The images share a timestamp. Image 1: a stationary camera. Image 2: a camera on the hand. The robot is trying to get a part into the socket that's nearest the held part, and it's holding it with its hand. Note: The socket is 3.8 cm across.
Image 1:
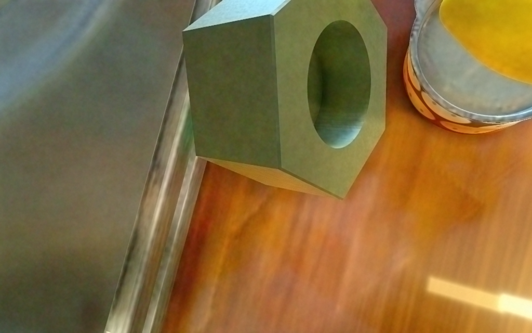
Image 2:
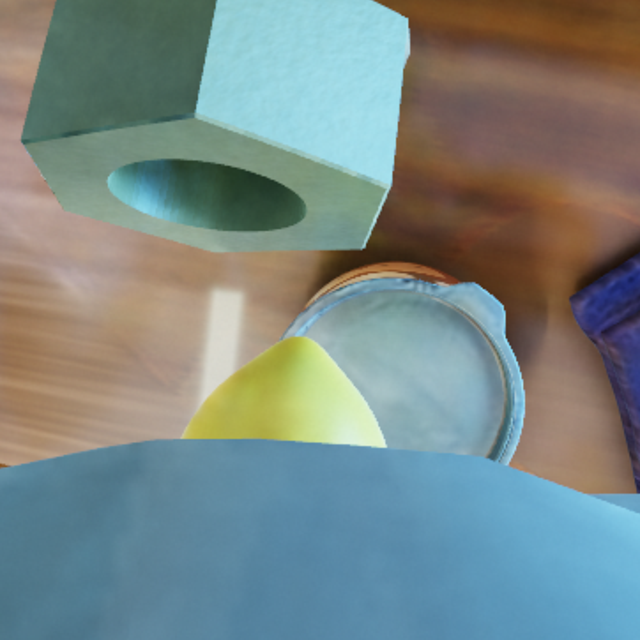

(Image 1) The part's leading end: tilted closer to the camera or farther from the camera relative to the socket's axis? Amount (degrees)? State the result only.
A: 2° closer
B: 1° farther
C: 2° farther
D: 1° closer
A
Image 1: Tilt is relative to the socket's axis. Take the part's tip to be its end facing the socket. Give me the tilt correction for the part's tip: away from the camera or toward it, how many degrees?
Away from the camera, 2°
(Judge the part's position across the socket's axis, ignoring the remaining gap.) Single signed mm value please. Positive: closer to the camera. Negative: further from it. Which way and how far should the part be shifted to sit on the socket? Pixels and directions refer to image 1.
10.8
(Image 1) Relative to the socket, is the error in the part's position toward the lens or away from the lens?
Away from the lens
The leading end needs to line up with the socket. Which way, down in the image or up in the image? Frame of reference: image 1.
down
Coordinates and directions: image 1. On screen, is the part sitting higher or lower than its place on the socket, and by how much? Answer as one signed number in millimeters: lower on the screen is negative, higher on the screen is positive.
+18.1 mm
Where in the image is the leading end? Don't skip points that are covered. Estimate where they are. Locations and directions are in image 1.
[439, 12]
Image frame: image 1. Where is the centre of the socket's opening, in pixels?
[342, 86]
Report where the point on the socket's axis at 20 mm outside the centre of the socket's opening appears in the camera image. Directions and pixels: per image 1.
[408, 84]
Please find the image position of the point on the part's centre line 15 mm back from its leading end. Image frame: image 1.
[505, 3]
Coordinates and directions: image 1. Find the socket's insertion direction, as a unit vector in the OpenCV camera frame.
[-0.75, -0.12, 0.65]
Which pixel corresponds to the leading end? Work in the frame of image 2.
[301, 336]
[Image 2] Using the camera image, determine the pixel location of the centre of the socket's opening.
[206, 198]
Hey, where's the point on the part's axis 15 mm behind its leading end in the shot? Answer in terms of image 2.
[290, 417]
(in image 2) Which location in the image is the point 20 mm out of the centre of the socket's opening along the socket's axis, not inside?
[190, 300]
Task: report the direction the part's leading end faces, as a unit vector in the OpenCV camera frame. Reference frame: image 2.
[0.13, -0.99, 0.07]
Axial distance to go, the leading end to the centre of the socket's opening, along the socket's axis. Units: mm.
23.9 mm
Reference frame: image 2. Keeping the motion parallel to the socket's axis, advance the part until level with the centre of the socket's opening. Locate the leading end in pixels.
[318, 213]
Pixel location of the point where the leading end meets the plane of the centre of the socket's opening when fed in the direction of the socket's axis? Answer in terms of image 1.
[358, 23]
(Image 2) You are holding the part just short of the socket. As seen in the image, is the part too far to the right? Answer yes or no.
Yes
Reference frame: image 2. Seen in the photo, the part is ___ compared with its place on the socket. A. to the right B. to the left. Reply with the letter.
A
